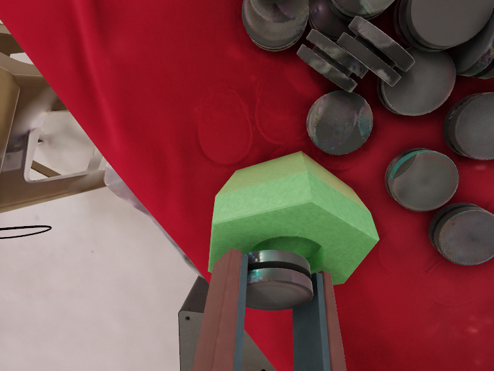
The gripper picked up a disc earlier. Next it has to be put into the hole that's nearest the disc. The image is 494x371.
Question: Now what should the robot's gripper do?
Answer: Tilt the disc's tail end 3° toward the viewer, pivoting on its leading end. Move the disc 7.1 mm to the right and 5.9 mm away from the viewer. Then slide it straight in.
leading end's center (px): (271, 267)
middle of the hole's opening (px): (286, 257)
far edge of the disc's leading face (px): (272, 283)
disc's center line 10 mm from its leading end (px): (271, 290)
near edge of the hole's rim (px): (286, 236)
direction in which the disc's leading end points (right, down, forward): [0.02, -0.76, 0.65]
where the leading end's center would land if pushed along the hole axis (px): (270, 251)
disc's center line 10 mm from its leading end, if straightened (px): (271, 290)
